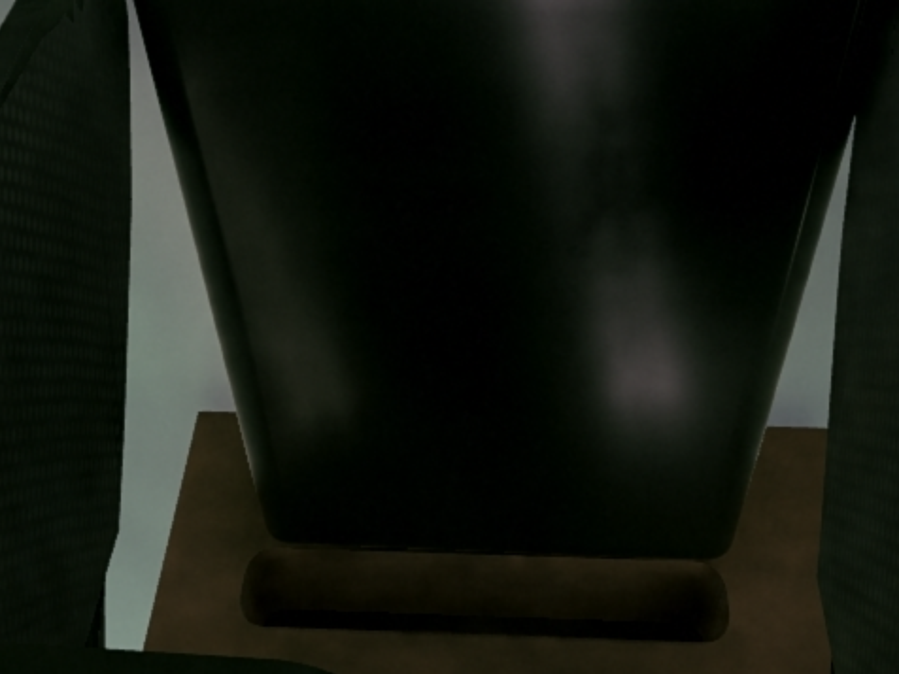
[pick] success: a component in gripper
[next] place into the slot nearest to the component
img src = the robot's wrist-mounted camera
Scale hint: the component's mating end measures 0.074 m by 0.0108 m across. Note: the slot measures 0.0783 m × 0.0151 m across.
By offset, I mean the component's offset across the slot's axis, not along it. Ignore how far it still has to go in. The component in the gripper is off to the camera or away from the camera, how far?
Away from the camera, 7.5 mm.
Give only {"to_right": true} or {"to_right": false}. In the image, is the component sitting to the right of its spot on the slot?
{"to_right": true}
